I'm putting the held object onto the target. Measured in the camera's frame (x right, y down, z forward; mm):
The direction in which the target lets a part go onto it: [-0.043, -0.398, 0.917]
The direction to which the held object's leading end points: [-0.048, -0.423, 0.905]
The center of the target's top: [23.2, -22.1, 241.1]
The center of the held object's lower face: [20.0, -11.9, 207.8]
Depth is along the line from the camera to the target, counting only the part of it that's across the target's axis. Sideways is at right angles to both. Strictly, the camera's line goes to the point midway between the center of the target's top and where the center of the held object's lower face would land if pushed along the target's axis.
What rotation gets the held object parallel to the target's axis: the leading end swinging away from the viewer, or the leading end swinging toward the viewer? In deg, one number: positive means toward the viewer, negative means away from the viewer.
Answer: -2

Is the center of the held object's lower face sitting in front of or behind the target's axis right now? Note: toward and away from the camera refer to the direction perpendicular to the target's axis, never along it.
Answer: in front

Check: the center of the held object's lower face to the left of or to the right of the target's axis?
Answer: left
